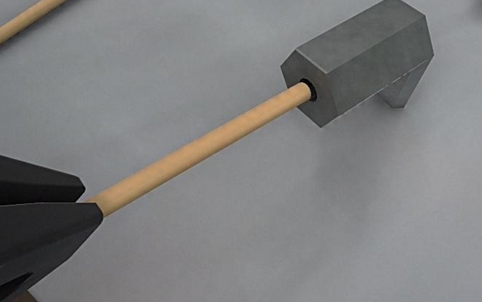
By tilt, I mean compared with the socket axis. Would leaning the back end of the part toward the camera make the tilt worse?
Yes
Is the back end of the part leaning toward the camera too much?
Yes
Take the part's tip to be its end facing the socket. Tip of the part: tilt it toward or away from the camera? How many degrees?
Toward, 6.0°
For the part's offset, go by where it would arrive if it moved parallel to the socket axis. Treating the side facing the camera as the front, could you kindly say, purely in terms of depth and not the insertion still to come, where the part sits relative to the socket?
In front of it
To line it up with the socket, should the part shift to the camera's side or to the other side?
the other side
